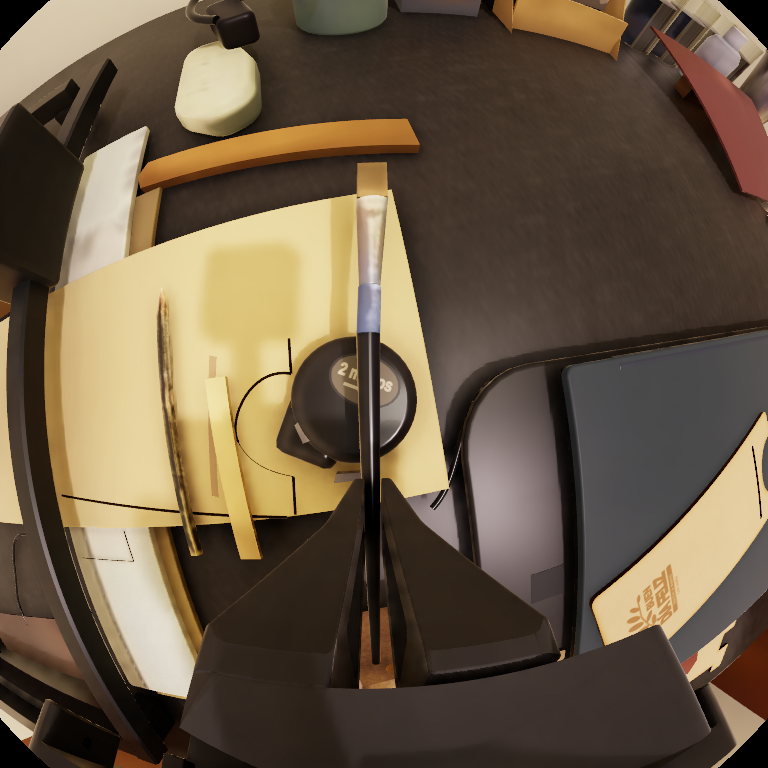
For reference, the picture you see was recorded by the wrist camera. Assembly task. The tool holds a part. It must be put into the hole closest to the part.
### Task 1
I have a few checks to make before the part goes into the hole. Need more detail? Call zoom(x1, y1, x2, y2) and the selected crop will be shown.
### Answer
zoom(320, 590, 420, 690)
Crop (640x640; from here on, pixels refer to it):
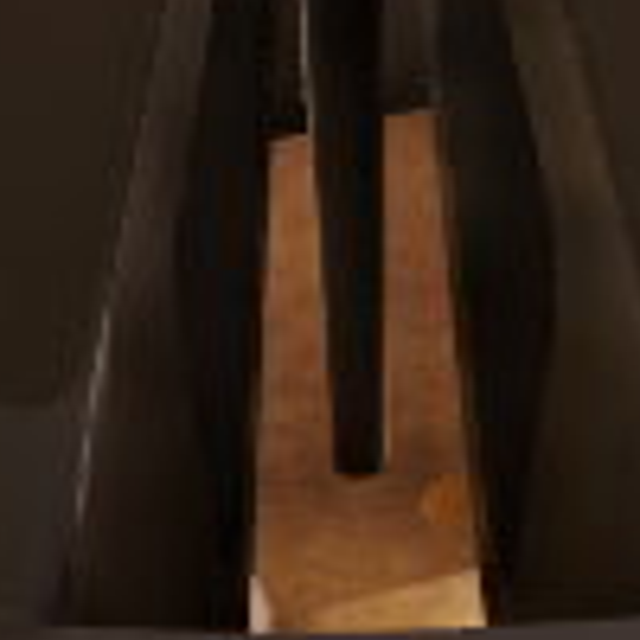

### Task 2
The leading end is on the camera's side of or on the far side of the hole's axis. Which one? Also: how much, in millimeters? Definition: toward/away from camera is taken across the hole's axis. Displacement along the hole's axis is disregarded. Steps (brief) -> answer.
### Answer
Leading end at (359, 461), hole at (472, 500)
Gap along the axis ≈ 2.1 mm
Pushed straight in, it lands at (362, 483)
Its miss has a component of 27.2 px away from the camera
Scale that way ≈ 9.6 px/mm
Offset = 27.2 / 9.6 = 2.8 mm
Answer: far side, 2.8 mm

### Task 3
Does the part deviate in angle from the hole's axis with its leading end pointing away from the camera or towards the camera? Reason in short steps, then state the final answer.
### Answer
If it were straight, the part would be seen about 49° from end-on
It's seen about 46° from end-on
Its back end leans 49 - 46 = 3° towards the camera, so its leading end points away from the camera
Answer: away

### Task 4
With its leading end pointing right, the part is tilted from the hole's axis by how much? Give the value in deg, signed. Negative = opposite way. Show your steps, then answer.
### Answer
Leading end at (359, 461)
30 mm back along its center line: (351, 100)
If it were straight, that would be at (312, 88)
The difference has a component of 37.8 px right
At about 17.56 px/mm, that's 37.8 / 17.56 = 2.2 mm
Its back end leans asin(2.2 / 30) = 4° that way, so its leading end points left
Answer: -4

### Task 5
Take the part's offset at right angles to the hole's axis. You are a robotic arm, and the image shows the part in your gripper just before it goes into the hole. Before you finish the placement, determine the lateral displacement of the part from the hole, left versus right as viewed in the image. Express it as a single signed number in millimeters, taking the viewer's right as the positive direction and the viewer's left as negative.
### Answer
-6.7 mm

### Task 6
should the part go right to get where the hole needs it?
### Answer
yes
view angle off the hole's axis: 48°
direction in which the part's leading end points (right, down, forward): [0.01, 1.00, -0.03]
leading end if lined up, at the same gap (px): (470, 477)
